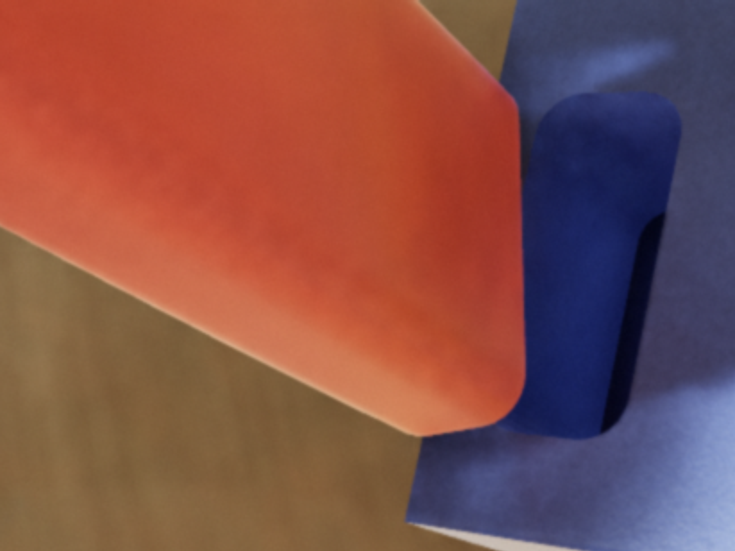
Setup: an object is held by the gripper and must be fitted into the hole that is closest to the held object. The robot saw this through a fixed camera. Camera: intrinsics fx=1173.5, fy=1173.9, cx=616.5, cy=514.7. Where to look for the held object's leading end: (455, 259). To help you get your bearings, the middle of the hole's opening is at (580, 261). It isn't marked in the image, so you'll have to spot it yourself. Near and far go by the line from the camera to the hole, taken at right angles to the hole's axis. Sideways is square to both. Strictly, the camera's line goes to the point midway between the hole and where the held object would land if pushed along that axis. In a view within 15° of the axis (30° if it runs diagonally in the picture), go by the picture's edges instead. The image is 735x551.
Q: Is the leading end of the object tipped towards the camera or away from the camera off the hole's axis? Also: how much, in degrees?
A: Towards, 1°
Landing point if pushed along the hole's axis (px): (502, 293)
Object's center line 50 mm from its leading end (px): (140, 24)
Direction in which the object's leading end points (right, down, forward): [0.39, 0.19, 0.90]
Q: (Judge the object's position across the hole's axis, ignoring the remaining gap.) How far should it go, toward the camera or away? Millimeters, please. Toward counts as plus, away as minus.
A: +6 mm
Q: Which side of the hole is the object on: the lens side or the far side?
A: the far side
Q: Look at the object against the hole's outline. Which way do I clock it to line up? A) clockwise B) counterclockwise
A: A
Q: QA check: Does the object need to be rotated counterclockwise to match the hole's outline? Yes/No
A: No
